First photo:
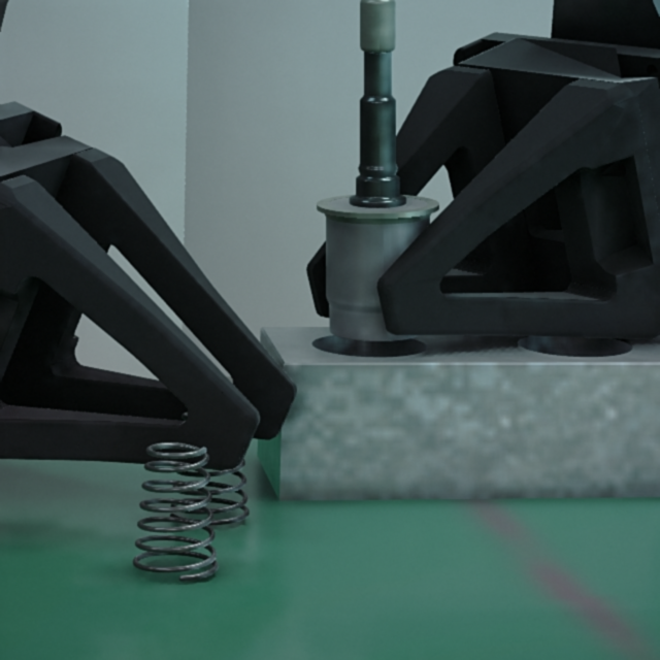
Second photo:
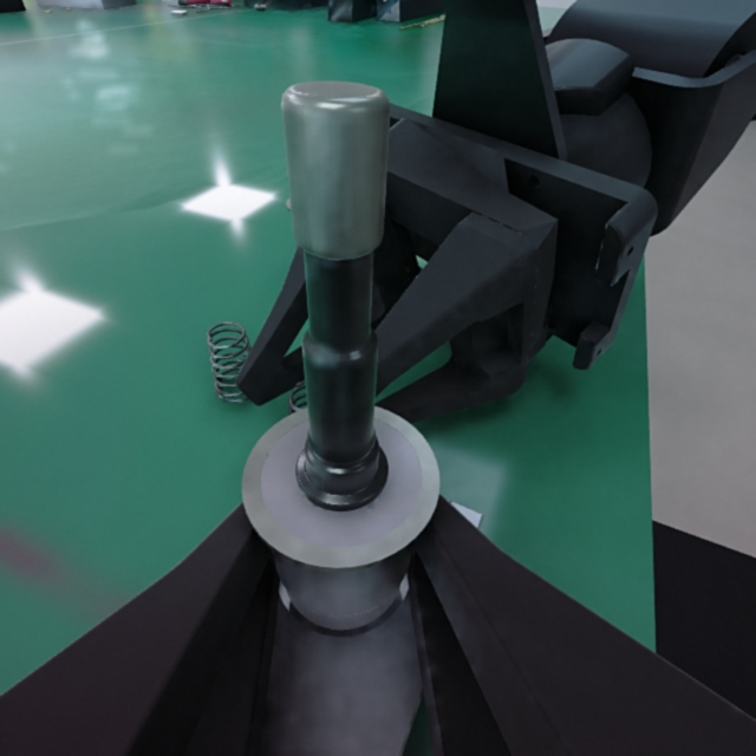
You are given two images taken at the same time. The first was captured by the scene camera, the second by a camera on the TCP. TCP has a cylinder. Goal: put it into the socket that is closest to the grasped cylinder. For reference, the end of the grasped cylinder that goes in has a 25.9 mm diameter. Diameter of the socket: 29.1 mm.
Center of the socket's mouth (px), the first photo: [369, 345]
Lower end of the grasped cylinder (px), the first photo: [377, 331]
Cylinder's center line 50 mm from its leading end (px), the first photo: [377, 133]
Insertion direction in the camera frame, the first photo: [-0.03, 0.98, 0.19]
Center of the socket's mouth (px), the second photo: [344, 561]
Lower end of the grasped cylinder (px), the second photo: [343, 565]
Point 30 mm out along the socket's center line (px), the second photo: [341, 484]
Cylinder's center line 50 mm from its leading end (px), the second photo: [341, 391]
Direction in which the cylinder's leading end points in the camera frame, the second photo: [-0.04, 0.74, 0.67]
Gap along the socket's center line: 3 mm
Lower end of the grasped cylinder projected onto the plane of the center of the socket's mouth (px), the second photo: [344, 572]
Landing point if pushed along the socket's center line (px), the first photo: [377, 344]
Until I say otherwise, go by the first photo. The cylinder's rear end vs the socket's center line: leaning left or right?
Left
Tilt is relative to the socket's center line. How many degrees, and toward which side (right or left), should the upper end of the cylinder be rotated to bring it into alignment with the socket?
2° to the right
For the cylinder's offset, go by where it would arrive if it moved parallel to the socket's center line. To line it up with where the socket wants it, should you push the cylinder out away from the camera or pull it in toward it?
Pull in
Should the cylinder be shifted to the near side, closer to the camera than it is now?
Yes
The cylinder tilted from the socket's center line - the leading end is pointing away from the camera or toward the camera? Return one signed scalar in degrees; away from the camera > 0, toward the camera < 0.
+1
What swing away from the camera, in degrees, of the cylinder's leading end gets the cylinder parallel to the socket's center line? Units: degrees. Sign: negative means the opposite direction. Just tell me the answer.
-1
